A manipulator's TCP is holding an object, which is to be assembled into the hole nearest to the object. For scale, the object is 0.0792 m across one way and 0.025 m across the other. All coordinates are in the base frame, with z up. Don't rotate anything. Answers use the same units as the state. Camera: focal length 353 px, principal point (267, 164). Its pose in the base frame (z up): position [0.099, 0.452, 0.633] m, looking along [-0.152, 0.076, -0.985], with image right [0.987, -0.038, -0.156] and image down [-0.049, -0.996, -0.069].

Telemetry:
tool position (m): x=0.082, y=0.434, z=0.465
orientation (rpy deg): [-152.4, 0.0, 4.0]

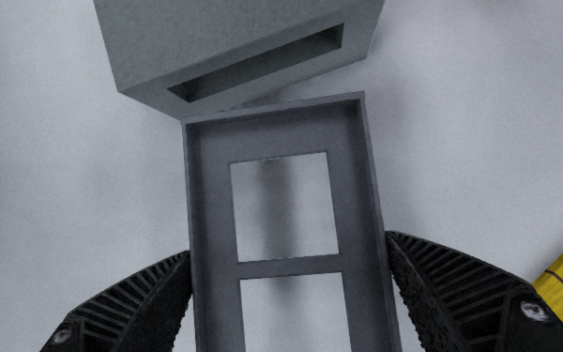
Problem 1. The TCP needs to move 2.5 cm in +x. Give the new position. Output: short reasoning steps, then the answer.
Now at x=0.082, y=0.434, z=0.465
Move by x=0.025, y=0.000, z=0.000
x: 0.082 + 0.025 = 0.107
y: 0.434 + 0.000 = 0.434
z: 0.465 + 0.000 = 0.465
=> x=0.107, y=0.434, z=0.465

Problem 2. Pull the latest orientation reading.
[-152.4, 0.0, 4.0]

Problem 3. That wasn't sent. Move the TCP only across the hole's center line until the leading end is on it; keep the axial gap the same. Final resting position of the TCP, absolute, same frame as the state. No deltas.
x=0.082, y=0.434, z=0.465
